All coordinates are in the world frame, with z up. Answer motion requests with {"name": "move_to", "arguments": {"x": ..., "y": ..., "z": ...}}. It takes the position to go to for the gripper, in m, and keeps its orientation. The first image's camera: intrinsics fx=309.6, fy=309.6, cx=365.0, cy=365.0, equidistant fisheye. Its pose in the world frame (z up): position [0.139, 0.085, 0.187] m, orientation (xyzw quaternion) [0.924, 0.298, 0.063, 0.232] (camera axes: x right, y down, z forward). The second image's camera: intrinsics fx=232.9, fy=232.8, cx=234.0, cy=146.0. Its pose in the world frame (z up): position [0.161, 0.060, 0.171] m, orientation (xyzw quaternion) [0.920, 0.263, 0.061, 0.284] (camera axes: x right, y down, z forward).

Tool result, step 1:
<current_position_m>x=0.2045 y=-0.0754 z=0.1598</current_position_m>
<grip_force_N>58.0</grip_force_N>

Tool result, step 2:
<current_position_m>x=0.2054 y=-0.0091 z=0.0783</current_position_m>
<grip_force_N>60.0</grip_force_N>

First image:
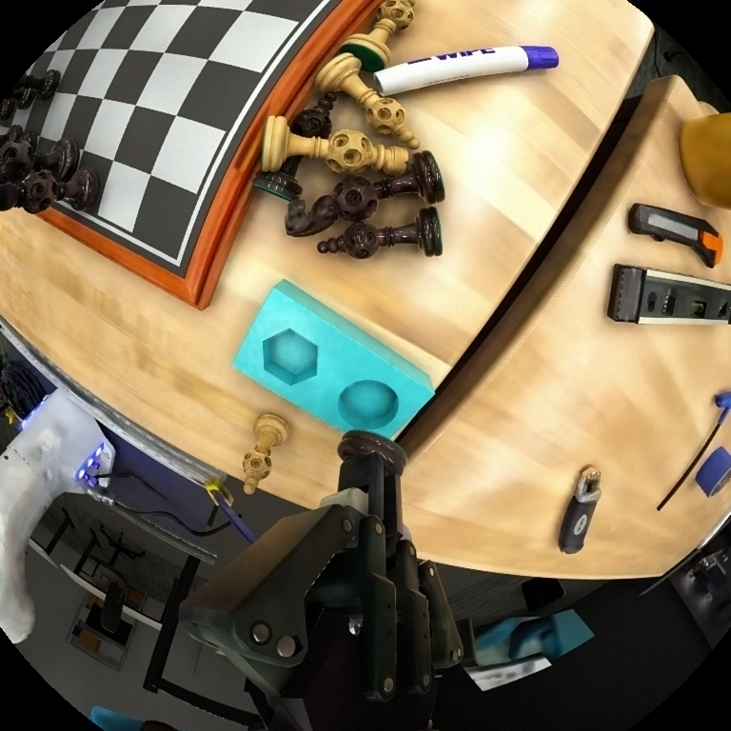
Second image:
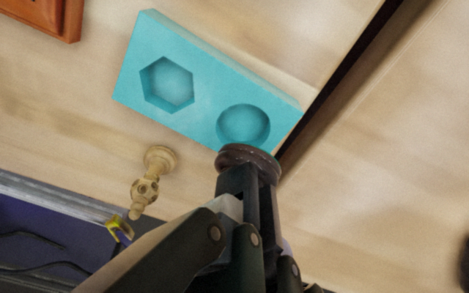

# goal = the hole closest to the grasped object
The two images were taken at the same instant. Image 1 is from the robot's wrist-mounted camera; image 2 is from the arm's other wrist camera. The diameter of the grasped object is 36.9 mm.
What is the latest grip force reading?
60.0 N

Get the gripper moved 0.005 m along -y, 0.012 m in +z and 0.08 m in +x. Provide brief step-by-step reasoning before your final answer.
Now at x=0.2054 y=-0.0091 z=0.0783
Move by x=0.0800 y=-0.0050 z=0.0120
x: 0.2054 + 0.0800 = 0.2854
y: -0.0091 - 0.0050 = -0.0141
z: 0.0783 + 0.0120 = 0.0903
Answer: {"name": "move_to", "arguments": {"x": 0.2854, "y": -0.0141, "z": 0.0903}}

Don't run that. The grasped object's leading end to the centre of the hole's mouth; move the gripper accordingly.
{"name": "move_to", "arguments": {"x": 0.2036, "y": -0.0142, "z": 0.0356}}
